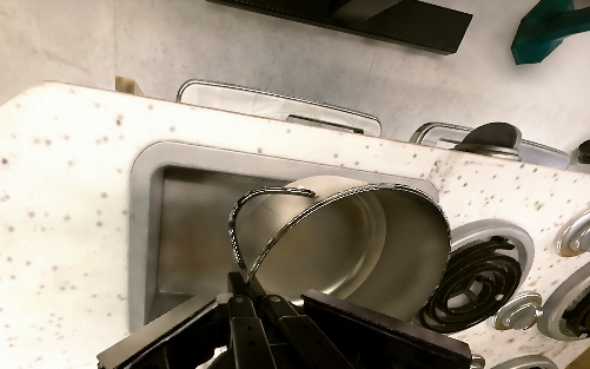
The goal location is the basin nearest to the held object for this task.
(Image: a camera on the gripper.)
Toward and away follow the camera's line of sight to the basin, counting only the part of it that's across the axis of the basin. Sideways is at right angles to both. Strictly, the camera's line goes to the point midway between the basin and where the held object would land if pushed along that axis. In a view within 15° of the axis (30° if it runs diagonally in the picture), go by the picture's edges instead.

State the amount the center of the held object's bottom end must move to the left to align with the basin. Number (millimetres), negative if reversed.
30.2
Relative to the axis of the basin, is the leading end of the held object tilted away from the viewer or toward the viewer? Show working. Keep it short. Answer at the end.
If it were straight, the held object would be seen about 36° from end-on
It's seen about 37° from end-on
Its back end leans 37 - 36 = 1° away from the viewer, so its leading end points toward the viewer
Answer: Toward
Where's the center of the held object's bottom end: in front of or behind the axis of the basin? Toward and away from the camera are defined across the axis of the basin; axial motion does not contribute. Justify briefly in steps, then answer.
Leading end at (300, 249), basin at (274, 275)
Gap along the axis ≈ 11.8 mm
Pushed straight in, it lands at (294, 244)
Its miss has a component of 11.5 px toward the viewer
Scale that way ≈ 0.94 px/mm
Offset = 11.5 / 0.94 = 12.2 mm
Answer: In front
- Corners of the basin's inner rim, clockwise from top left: (151, 162), (428, 200), (348, 344), (143, 338)
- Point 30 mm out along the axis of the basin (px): (287, 293)
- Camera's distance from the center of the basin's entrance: 24.6 cm
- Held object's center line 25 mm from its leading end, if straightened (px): (315, 263)
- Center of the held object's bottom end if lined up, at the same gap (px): (278, 281)
